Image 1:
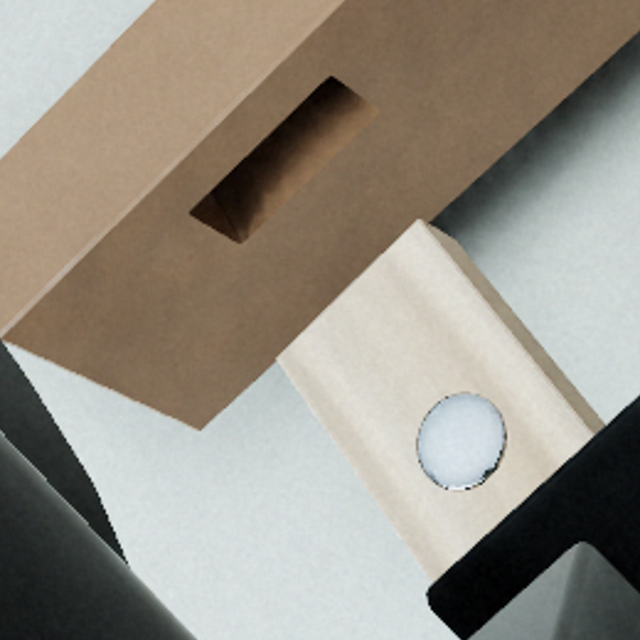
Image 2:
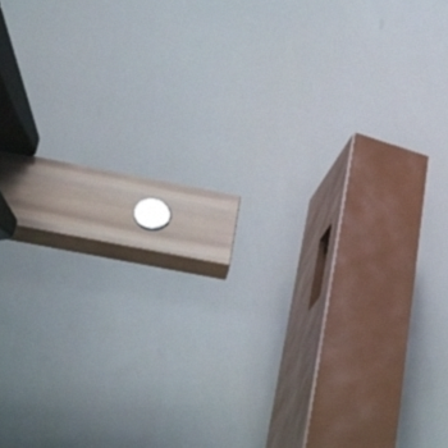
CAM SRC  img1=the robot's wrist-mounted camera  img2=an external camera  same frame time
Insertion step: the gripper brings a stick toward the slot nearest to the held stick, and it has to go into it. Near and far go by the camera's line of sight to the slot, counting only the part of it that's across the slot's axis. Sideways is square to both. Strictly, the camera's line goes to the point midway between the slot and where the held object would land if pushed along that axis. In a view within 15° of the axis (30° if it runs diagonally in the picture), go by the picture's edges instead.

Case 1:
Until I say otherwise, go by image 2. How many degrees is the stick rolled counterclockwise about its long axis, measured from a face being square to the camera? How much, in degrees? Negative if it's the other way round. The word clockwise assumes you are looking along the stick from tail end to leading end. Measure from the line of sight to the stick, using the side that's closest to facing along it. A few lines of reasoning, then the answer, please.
Across its leading end, its midline runs from (228, 273) to (239, 203)
Square to the camera, that would run from (225, 278) to (241, 197)
So it's rolled about 30° counterclockwise
=> 30

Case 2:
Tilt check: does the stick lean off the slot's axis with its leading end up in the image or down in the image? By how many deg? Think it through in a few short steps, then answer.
Leading end at (233, 237)
30 mm back along its center line: (95, 211)
If it were straight, that would be at (99, 196)
The difference has a component of 16.2 px down in the image
At about 4.73 px/mm, that's 16.2 / 4.73 = 3.4 mm
Its tail end leans asin(3.4 / 30) = 7° that way, so its leading end points up in the image
=> 7° up

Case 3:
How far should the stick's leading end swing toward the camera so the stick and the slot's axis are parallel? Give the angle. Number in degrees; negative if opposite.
-5

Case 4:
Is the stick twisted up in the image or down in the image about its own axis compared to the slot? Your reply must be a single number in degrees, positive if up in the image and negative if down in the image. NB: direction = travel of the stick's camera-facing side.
-1
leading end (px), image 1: (364, 298)
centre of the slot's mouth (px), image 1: (284, 162)
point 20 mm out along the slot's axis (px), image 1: (371, 305)
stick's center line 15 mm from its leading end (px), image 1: (459, 423)
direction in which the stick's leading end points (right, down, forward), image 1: [-0.47, -0.68, 0.56]
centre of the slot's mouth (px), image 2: (319, 267)
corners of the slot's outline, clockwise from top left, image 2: (332, 222), (319, 296), (307, 312), (319, 239)
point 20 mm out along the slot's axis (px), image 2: (233, 240)
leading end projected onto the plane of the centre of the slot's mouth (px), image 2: (322, 265)
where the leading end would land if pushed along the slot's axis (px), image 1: (275, 150)

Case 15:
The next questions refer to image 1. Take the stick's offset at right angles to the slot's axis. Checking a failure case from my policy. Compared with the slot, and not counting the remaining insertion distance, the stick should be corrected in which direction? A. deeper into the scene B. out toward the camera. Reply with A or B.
A

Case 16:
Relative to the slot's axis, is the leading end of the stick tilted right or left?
left

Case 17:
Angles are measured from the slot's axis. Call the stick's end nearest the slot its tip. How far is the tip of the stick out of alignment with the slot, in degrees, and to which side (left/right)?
5 degrees, left

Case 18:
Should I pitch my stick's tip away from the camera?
Yes.
